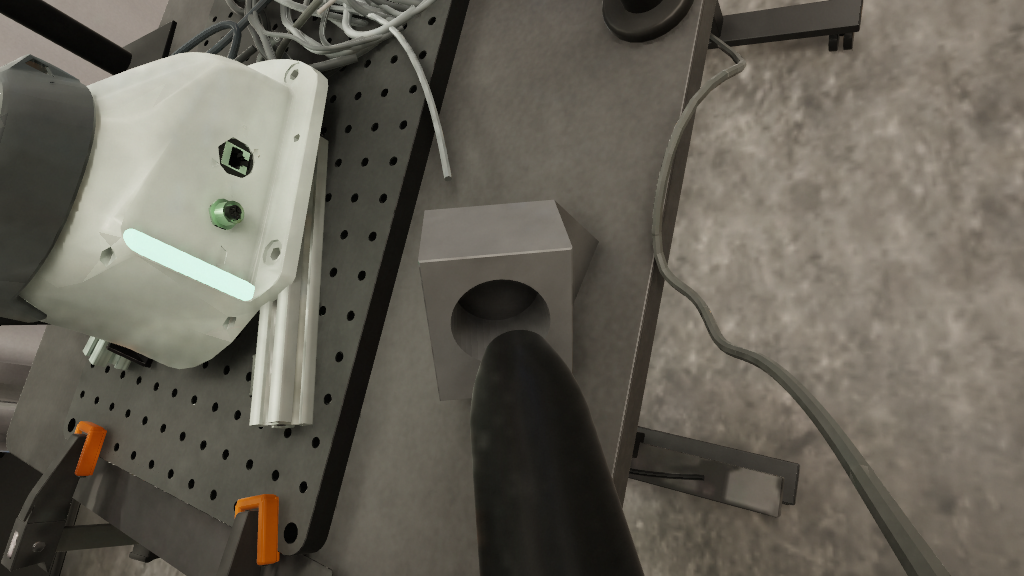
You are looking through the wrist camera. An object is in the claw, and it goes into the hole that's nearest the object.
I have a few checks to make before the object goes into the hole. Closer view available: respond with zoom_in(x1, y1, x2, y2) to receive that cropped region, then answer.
zoom_in(270, 196, 650, 576)
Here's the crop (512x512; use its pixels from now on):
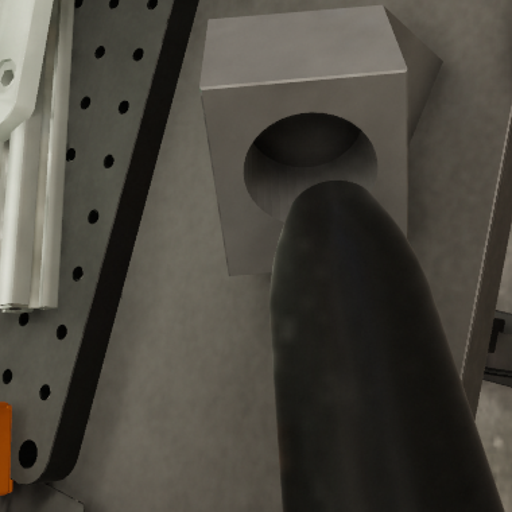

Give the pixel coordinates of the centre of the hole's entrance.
[311, 171]

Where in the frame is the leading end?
[332, 214]

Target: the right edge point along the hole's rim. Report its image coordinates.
[378, 162]

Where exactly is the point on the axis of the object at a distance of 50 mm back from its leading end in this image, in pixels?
[358, 352]

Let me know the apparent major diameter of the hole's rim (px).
135 px

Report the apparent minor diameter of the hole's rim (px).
112 px

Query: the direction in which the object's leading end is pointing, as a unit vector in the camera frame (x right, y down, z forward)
[-0.11, -0.52, 0.85]

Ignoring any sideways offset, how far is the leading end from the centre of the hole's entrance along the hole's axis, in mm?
15 mm

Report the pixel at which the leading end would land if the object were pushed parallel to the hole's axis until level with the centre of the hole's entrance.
[328, 182]

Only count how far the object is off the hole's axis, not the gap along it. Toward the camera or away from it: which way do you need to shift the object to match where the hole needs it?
Toward

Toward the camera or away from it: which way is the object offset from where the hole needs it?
Away

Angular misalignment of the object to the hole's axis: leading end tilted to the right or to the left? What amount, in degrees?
Left, 1.4°

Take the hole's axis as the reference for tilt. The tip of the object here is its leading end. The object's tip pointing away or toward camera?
toward

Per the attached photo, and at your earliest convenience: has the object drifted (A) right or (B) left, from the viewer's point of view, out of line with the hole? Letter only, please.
A

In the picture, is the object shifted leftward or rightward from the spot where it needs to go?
It's shifted rightward.
